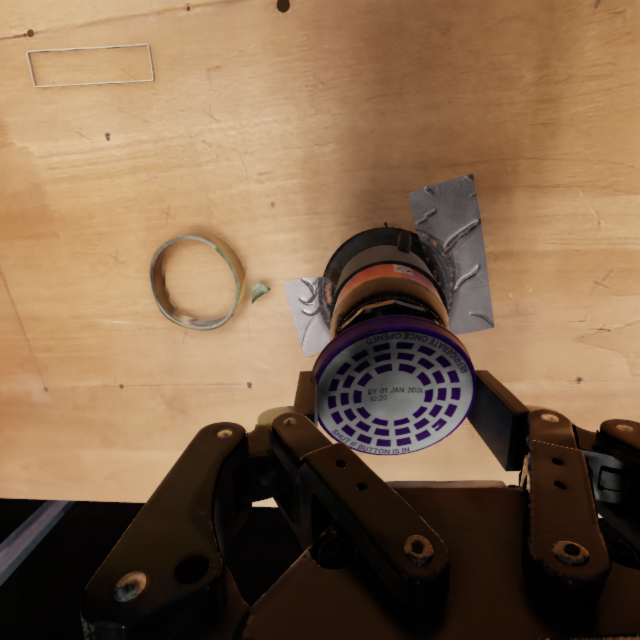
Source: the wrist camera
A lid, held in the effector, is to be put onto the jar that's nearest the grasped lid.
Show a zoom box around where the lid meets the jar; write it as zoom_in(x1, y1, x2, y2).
zoom_in(220, 210, 500, 490)
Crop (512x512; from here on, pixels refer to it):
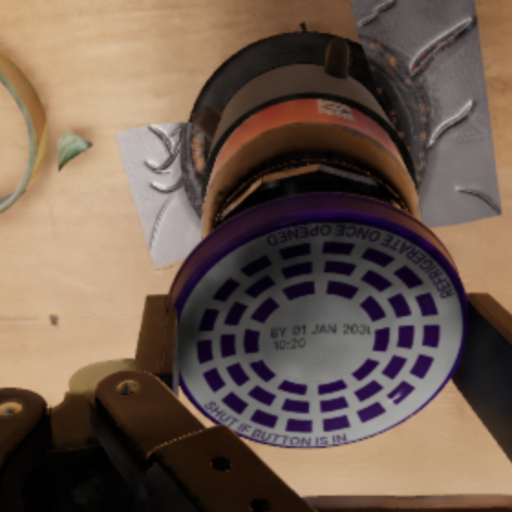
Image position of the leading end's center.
(311, 320)
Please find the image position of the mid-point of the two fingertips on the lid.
(307, 322)
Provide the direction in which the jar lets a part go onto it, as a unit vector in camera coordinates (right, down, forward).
[0.13, -0.33, 0.94]
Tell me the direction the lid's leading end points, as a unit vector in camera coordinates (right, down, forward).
[0.00, -0.49, 0.87]
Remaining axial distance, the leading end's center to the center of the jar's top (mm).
40.7 mm
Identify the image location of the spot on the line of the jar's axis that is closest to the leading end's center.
(321, 347)
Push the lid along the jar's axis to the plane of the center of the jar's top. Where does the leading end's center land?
(305, 250)
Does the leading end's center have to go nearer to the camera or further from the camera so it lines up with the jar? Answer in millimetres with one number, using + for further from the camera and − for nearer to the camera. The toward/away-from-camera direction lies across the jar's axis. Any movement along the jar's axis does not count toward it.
7.1
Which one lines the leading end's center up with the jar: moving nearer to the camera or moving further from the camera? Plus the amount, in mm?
further, 7.1 mm
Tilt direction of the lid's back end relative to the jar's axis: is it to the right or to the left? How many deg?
right, 6°
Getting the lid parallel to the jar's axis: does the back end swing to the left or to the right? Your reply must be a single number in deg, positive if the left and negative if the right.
6
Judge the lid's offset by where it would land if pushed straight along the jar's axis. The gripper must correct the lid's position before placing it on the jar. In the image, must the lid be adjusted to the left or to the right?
To the right
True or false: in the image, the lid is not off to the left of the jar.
False
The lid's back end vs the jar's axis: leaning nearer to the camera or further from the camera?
further
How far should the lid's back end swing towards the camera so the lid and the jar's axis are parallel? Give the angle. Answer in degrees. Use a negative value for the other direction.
11
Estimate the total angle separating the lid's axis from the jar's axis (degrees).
12°
